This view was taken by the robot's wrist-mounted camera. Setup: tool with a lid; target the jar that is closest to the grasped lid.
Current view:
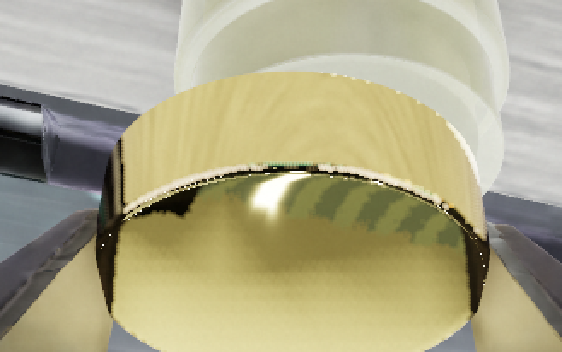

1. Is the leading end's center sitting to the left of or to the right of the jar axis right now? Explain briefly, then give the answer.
Leading end at (292, 195), jar at (344, 162)
Gap along the axis ≈ 4.5 mm
Pushed straight on, it lands at (292, 170)
Its miss has a component of 52.2 px left
Scale that way ≈ 6.6 px/mm
Offset = 52.2 / 6.6 = 7.9 mm
Final answer: Left
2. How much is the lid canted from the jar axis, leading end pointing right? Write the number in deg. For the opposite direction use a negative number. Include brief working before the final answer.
Leading end at (292, 195)
10 mm back along its center line: (291, 253)
If it were straight, that would be at (291, 253)
The difference has a component of 0.1 px left
At about 7.05 px/mm, that's 0.1 / 7.05 = 0.0 mm
Its tail end leans asin(0.0 / 10) = 0° that way
Final answer: 0
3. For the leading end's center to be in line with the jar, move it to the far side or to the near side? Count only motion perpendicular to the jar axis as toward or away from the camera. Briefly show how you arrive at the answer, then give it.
Leading end at (292, 195), jar at (344, 162)
Gap along the axis ≈ 4.5 mm
Pushed straight on, it lands at (292, 170)
Its miss has a component of 7.3 px to the far side
Scale that way ≈ 3.99 px/mm
Offset = 7.3 / 3.99 = 1.8 mm
Final answer: Near side
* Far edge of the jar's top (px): (343, 249)
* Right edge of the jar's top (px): (504, 160)
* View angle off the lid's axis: 55°
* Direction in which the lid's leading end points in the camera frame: [0.00, -0.70, 0.71]
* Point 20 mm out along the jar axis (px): (349, 281)
